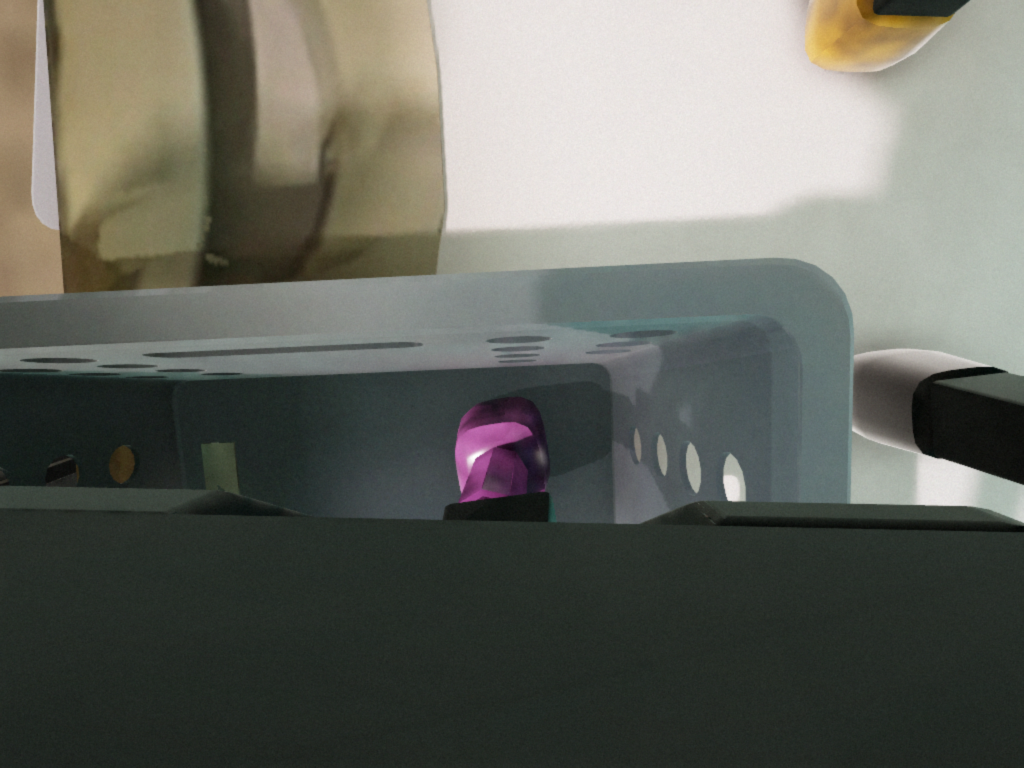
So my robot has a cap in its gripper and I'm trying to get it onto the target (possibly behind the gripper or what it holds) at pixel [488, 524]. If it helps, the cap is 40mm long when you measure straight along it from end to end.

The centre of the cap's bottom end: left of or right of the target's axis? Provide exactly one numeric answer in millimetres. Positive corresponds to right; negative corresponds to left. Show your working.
Leading end at (505, 546), target at (488, 524)
Gap along the axis ≈ 15.5 mm
Pushed straight on, it lands at (509, 517)
Its miss has a component of 19.9 px right
Scale that way ≈ 4.88 px/mm
Offset = 19.9 / 4.88 = 4.1 mm
=> 4.1

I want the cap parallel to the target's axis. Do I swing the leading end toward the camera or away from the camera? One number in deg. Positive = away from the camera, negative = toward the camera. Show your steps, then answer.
If it were straight, the cap would be seen about 22° from end-on
It's seen about 32° from end-on
Its rear end leans 32 - 22 = 10° away from the camera, so its leading end points toward the camera
=> 10

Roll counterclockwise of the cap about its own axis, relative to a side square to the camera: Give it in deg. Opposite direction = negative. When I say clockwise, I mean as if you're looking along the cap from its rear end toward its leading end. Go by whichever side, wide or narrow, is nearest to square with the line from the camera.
15

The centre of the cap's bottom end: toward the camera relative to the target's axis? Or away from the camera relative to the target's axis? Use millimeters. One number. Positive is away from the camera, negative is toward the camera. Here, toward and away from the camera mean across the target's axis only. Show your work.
Leading end at (505, 546), target at (488, 524)
Gap along the axis ≈ 15.5 mm
Pushed straight on, it lands at (509, 517)
Its miss has a component of 11.4 px toward the camera
Scale that way ≈ 4.68 px/mm
Offset = 11.4 / 4.68 = 2.4 mm
=> -2.4
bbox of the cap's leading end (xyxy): [442, 490, 567, 598]
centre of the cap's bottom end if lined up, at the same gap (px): (481, 554)
